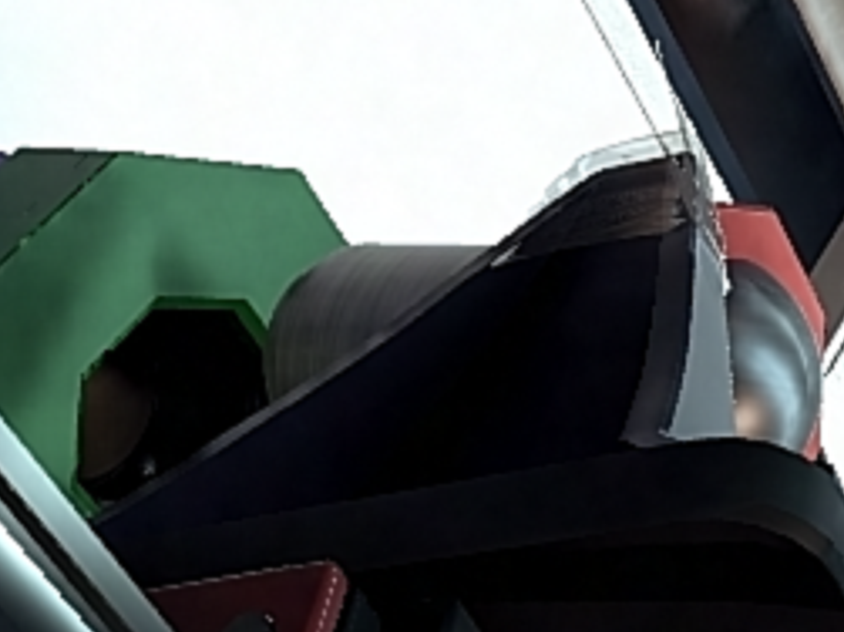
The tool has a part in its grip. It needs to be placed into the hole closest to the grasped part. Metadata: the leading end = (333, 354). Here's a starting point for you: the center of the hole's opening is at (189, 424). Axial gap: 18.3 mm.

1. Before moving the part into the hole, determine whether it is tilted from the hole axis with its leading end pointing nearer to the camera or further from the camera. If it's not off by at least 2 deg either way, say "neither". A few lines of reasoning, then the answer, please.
If it were straight, the part would be seen about 41° from end-on
It's seen about 44° from end-on
Its rear end leans 44 - 41 = 3° further from the camera, so its leading end points nearer to the camera
Answer: nearer
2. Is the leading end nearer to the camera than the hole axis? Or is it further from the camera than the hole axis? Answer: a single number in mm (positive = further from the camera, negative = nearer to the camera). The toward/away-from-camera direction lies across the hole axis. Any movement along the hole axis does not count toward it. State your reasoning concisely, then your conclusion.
Leading end at (333, 354), hole at (189, 424)
Gap along the axis ≈ 18.3 mm
Pushed straight in, it lands at (232, 336)
Its miss has a component of 21.8 px further from the camera
Scale that way ≈ 6.93 px/mm
Offset = 21.8 / 6.93 = 3.1 mm
Answer: 3.1
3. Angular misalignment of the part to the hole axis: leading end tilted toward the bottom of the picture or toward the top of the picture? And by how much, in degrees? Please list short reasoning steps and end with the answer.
Leading end at (333, 354)
50 mm back along its center line: (709, 381)
If it were straight, that would be at (689, 419)
The difference has a component of 41.9 px toward the top of the picture
At about 11.0 px/mm, that's 41.9 / 11.0 = 3.8 mm
Its rear end leans asin(3.8 / 50) = 4° that way, so its leading end points toward the bottom of the picture
Answer: down, 4 deg
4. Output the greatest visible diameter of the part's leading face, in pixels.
200 px
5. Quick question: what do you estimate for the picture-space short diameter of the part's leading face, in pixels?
144 px
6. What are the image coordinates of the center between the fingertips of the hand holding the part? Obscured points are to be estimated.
(696, 322)
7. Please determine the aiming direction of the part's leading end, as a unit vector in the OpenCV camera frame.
[-0.78, 0.03, 0.63]
